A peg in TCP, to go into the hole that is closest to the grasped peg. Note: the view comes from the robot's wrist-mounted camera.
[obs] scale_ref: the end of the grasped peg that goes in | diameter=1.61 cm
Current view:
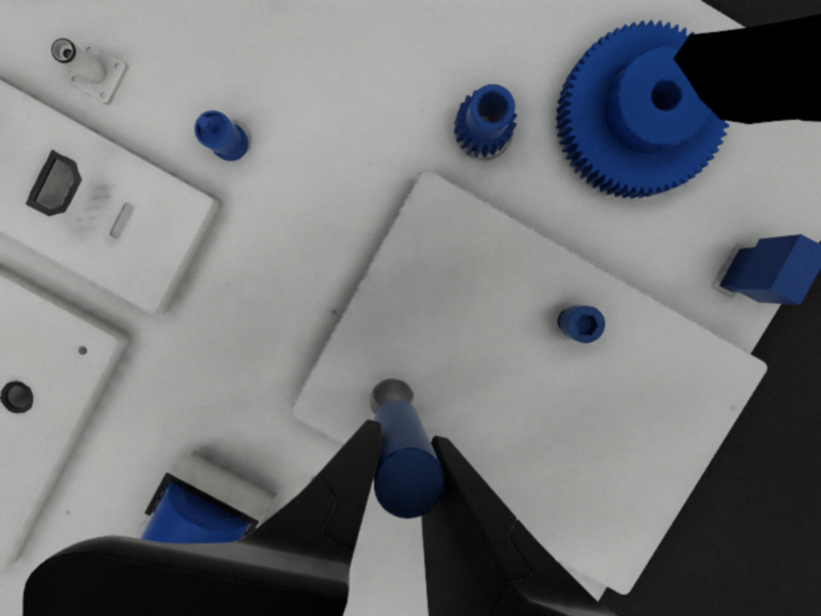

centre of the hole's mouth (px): [392, 400]
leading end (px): [396, 422]
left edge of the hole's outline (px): [369, 398]
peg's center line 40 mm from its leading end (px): [405, 466]
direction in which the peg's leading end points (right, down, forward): [-0.09, 0.01, 1.00]
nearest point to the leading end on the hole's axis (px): [390, 412]
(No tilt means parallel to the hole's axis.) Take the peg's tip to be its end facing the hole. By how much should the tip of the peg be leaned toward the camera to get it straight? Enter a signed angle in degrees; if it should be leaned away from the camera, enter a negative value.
5°
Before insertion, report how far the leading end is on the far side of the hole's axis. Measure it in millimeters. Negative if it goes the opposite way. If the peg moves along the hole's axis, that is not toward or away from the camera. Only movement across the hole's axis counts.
3
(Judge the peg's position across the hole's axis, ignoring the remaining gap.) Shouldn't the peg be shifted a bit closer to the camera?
Yes
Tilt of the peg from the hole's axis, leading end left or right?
left
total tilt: 6°
